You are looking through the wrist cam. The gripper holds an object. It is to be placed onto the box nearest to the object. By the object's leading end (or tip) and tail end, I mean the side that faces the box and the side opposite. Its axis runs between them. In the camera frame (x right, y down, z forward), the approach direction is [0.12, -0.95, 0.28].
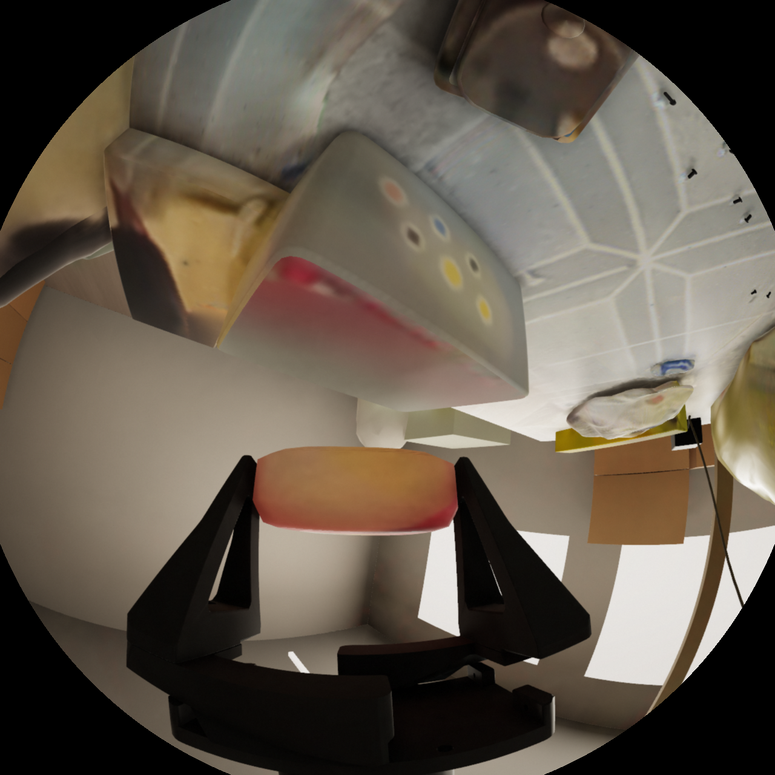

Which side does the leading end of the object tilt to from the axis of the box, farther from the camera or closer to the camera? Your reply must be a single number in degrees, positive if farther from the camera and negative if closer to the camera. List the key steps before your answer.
If it were straight, the object would be seen about 93° from end-on
It's seen about 79° from end-on
Its tail end leans 93 - 79 = 14° closer to the camera, so its leading end points farther from the camera
Answer: 14
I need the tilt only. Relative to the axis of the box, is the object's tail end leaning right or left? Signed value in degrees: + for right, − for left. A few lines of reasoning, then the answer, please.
Leading end at (358, 484)
20 mm back along its center line: (357, 519)
If it were straight, that would be at (353, 518)
The difference has a component of 4.1 px right
At about 1.81 px/mm, that's 4.1 / 1.81 = 2.3 mm
Its tail end leans asin(2.3 / 20) = 7° that way, so its leading end points left
Answer: 7
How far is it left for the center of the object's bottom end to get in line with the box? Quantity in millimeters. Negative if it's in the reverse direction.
-0.5
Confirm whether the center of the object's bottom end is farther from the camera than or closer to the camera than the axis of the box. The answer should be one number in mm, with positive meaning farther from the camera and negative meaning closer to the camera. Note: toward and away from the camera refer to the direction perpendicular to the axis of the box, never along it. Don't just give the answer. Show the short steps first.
Leading end at (358, 484), box at (374, 373)
Gap along the axis ≈ 55.0 mm
Pushed straight on, it lands at (371, 391)
Its miss has a component of 18.2 px farther from the camera
Scale that way ≈ 0.54 px/mm
Offset = 18.2 / 0.54 = 33.7 mm
Answer: 33.7
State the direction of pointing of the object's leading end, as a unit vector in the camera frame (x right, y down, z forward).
[-0.01, -0.87, 0.50]
